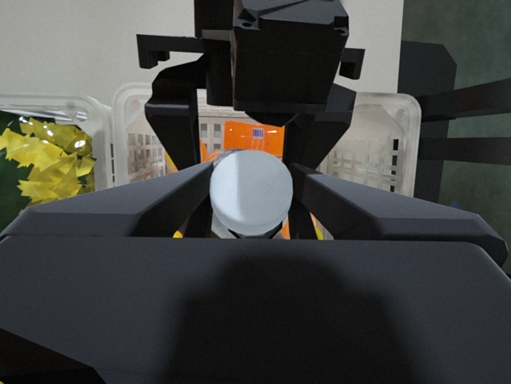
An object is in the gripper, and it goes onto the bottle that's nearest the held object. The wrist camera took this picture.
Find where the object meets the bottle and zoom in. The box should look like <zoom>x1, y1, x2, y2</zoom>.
<zoom>200, 110, 370, 280</zoom>
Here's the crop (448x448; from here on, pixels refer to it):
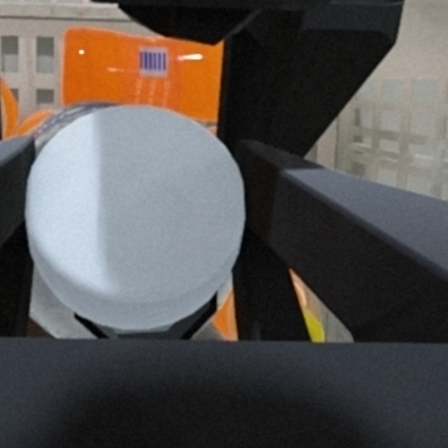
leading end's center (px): (134, 232)
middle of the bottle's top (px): (145, 285)
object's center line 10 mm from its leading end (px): (135, 201)
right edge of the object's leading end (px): (235, 227)
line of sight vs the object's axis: 24°
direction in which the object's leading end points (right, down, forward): [-0.04, 0.43, 0.90]
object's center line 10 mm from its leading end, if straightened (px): (142, 245)
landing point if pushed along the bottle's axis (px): (127, 220)
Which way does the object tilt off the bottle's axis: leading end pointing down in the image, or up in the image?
down
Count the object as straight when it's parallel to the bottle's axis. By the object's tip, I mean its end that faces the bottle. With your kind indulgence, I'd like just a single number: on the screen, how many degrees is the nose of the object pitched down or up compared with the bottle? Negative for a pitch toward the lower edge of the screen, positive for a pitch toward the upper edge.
-34°
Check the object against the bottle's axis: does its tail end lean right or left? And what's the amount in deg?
left, 4°
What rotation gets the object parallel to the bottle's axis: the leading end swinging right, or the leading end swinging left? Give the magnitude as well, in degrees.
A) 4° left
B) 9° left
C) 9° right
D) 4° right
A
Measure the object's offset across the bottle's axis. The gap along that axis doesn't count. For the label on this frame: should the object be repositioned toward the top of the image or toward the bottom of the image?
Bottom
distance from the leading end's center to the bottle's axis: 11 mm
